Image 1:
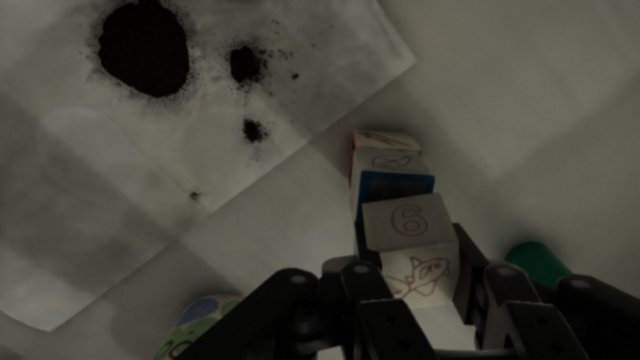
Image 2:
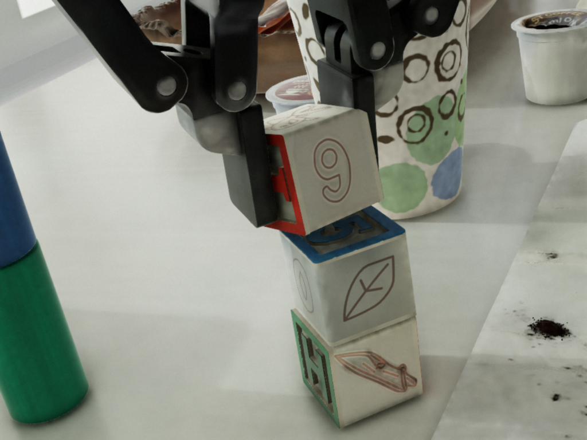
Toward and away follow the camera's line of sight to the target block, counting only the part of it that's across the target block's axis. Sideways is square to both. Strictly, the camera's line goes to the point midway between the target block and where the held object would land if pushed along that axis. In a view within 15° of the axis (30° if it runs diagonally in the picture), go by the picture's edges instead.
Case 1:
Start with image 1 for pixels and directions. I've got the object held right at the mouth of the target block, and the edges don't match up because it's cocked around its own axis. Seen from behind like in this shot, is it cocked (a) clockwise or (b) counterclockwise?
b
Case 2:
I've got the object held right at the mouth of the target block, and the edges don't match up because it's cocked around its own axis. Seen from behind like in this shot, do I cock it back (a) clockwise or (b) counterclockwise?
a
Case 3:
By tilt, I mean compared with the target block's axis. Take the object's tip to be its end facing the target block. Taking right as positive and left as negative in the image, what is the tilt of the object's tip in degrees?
4°
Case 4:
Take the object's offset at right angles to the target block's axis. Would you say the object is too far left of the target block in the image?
No
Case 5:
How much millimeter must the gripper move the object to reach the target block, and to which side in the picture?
0.7 mm to the left
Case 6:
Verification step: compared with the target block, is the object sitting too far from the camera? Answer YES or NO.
YES
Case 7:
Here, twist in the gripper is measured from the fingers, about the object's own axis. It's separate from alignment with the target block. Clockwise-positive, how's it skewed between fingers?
-12°
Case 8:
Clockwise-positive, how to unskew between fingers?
+12°
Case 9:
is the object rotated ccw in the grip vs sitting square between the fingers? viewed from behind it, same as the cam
yes
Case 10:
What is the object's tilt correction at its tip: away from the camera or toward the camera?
The tip needs 8° away from the camera.
